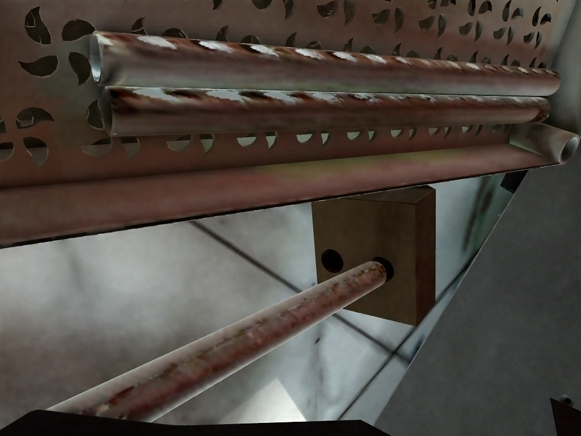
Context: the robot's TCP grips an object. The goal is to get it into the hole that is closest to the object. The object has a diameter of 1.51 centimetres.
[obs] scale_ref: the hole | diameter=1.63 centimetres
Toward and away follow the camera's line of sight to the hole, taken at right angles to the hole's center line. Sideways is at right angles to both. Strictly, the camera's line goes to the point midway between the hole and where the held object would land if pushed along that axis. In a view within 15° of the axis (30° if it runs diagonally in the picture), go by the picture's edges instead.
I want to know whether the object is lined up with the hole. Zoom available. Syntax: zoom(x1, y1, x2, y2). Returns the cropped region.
zoom(330, 230, 430, 330)
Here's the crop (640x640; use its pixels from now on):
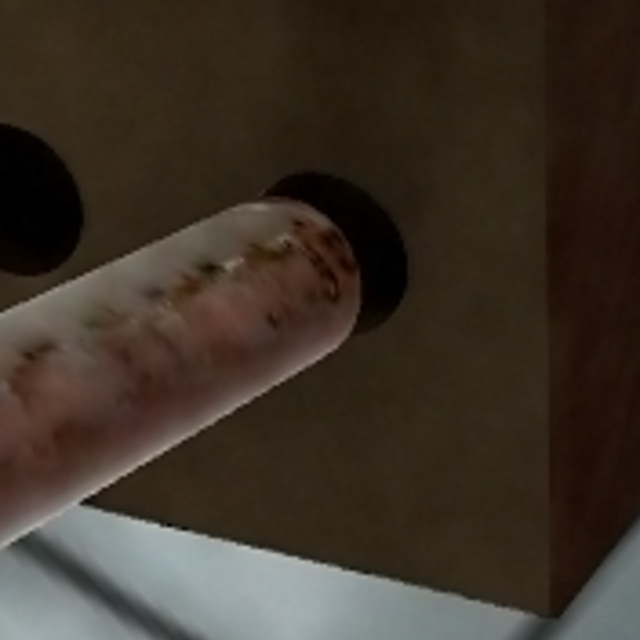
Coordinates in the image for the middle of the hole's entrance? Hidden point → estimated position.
(324, 254)
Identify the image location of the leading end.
(282, 279)
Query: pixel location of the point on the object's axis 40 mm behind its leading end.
(70, 390)
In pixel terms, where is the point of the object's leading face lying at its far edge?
(225, 327)
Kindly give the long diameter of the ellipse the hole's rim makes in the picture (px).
179 px
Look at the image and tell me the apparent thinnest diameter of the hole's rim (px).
145 px
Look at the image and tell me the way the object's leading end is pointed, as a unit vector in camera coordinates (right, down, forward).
[0.56, -0.12, 0.82]
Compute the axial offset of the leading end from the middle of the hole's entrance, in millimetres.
13 mm
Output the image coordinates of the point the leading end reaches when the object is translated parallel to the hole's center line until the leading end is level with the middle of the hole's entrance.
(343, 226)
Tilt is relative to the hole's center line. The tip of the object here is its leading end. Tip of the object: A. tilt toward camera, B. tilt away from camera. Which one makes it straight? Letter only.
A
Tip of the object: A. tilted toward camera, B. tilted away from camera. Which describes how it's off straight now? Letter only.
B
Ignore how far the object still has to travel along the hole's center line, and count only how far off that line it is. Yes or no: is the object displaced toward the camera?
Yes
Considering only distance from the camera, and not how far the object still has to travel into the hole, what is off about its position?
It is too close to the camera
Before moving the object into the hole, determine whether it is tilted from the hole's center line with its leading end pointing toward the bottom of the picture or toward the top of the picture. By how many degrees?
down, 6 deg
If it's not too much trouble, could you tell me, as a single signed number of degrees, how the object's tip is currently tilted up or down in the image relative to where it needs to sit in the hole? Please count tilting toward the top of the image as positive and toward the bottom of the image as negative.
-6°
